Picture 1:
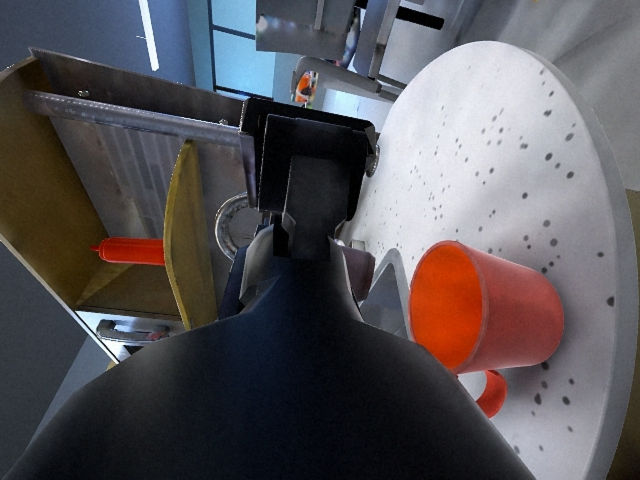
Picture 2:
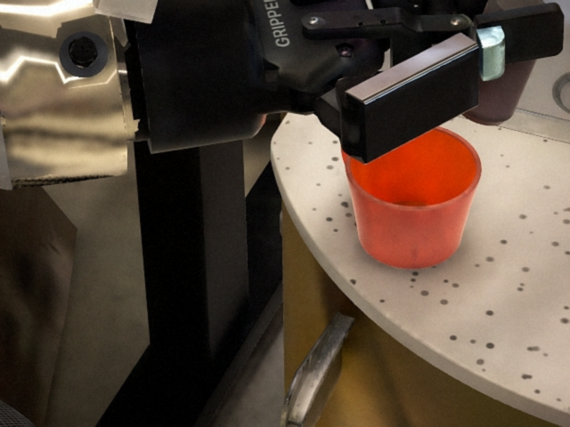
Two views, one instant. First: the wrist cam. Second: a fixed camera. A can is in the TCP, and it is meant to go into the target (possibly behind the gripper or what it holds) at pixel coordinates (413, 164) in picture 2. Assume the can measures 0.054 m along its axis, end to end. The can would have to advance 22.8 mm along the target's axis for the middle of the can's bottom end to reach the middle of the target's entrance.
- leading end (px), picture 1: (370, 278)
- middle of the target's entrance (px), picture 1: (438, 303)
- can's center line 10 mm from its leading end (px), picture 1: (352, 274)
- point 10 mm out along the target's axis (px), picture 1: (417, 301)
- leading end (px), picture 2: (480, 108)
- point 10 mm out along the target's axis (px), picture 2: (414, 146)
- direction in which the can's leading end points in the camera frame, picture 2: [-0.27, 0.75, 0.60]
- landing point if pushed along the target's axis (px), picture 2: (476, 149)
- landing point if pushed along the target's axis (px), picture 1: (409, 284)
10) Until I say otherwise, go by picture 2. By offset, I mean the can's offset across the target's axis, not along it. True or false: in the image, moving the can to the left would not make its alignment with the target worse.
True
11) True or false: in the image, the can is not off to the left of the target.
True
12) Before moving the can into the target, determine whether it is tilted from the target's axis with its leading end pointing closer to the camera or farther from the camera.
closer
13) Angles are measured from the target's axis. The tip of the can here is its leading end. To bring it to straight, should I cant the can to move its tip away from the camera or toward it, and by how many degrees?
Tip away from the camera, 4°
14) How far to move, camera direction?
12.4 mm toward the camera.
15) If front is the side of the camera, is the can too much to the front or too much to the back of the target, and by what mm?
Too much to the back, 12.4 mm.
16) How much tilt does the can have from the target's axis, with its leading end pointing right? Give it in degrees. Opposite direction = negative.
-15
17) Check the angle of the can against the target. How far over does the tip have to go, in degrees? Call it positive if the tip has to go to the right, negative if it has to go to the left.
+15°
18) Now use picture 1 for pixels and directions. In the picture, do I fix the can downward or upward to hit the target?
Fix it downward in the picture.
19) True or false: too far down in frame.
False
